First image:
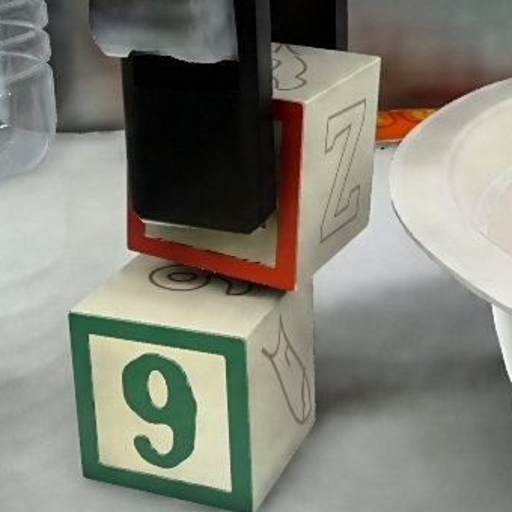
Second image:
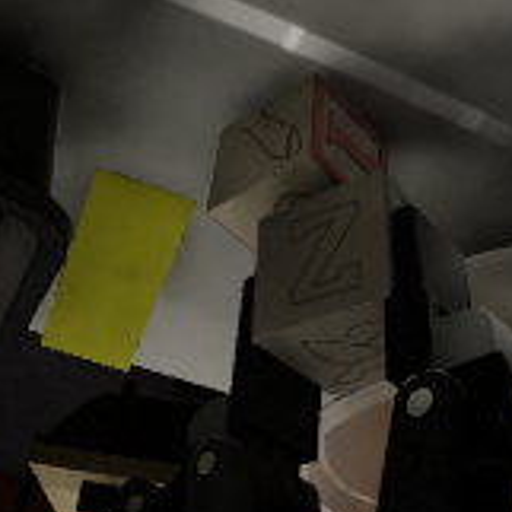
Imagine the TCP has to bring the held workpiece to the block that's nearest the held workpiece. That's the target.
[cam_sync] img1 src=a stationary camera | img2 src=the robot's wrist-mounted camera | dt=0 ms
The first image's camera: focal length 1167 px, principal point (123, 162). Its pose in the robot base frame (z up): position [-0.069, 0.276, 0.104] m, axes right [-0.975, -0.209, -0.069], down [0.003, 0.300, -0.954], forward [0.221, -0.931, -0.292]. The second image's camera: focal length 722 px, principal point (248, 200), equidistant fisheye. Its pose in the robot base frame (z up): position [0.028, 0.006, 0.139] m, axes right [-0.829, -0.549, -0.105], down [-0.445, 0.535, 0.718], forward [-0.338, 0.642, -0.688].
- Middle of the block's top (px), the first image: (193, 285)
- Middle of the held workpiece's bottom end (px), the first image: (250, 237)
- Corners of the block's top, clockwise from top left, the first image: (65, 311), (151, 241), (314, 260), (246, 338)
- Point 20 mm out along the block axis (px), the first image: (187, 165)
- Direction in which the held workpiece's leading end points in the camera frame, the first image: [0.00, 0.94, 0.34]
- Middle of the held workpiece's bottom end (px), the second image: (355, 230)
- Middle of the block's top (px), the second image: (298, 223)
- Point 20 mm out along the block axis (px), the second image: (292, 295)
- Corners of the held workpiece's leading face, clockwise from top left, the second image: (258, 218), (384, 166), (446, 242), (330, 283)
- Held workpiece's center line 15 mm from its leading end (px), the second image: (357, 289)
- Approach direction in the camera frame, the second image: [0.10, -0.72, 0.69]
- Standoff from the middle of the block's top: 4.3 mm
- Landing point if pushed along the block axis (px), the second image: (355, 216)
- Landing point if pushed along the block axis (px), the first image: (251, 262)

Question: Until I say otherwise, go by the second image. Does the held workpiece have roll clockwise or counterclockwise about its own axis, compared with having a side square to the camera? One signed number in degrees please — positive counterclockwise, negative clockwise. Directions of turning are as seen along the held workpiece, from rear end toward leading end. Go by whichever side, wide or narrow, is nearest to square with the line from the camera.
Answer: 29

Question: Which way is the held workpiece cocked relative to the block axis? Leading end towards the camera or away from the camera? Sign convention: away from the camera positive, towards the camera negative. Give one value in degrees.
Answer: -4

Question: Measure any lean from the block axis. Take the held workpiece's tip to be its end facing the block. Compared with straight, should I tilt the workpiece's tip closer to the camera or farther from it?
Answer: Farther from the camera.

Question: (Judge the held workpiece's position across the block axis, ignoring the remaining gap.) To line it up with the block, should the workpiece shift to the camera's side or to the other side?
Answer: the other side

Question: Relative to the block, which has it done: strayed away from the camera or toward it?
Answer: toward

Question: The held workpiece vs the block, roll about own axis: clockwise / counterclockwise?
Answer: Clockwise

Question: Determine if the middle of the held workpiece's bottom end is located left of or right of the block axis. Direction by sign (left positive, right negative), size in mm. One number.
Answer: -12.5

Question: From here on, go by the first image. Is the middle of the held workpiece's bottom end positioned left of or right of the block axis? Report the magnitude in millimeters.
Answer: 9.6 mm right

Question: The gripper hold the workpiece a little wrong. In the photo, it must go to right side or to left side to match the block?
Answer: Left side

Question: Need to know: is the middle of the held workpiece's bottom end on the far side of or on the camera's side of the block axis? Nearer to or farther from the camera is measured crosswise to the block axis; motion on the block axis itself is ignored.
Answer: Far side

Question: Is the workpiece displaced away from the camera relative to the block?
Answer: Yes
